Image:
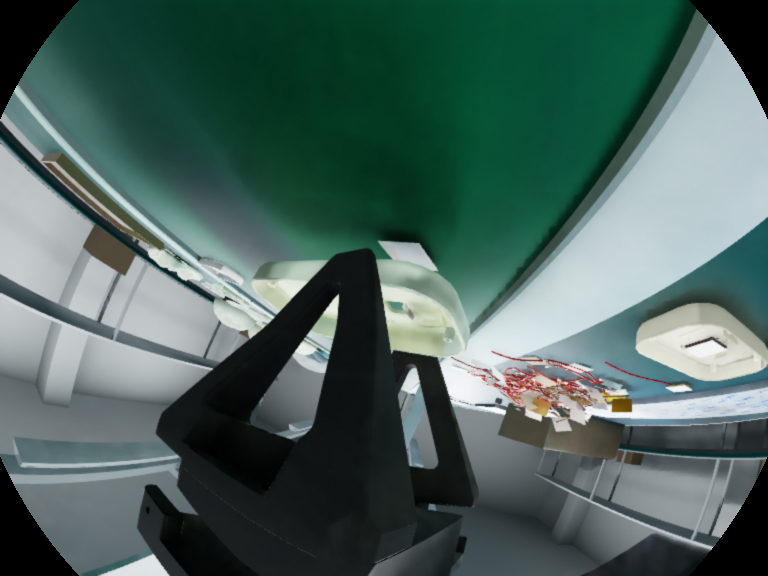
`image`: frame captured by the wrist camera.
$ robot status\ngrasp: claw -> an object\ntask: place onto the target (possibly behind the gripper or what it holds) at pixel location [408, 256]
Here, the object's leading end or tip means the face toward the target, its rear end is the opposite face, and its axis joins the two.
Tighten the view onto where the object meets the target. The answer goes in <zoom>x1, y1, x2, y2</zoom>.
<zoom>260, 160, 540, 440</zoom>
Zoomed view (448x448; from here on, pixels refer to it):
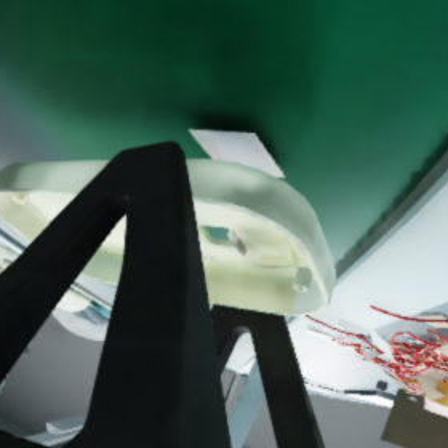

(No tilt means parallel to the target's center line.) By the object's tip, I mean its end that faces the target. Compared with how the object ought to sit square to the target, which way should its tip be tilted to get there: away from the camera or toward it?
Toward it

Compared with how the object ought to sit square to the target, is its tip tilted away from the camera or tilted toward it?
Away from the camera

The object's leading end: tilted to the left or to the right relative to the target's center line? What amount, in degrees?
0.7° left

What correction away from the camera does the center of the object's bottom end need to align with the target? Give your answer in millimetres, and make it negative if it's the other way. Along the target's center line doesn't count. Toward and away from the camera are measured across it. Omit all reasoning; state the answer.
+1.5

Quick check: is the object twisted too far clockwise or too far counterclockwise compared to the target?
clockwise
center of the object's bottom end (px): (151,218)
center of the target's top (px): (237,154)
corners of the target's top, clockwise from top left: (187,130), (255,132), (284,177), (222,171)
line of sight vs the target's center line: 64.0°
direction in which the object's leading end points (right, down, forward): [0.33, -0.83, 0.46]
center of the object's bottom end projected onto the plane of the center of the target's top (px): (190,131)
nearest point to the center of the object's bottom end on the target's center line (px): (202,241)
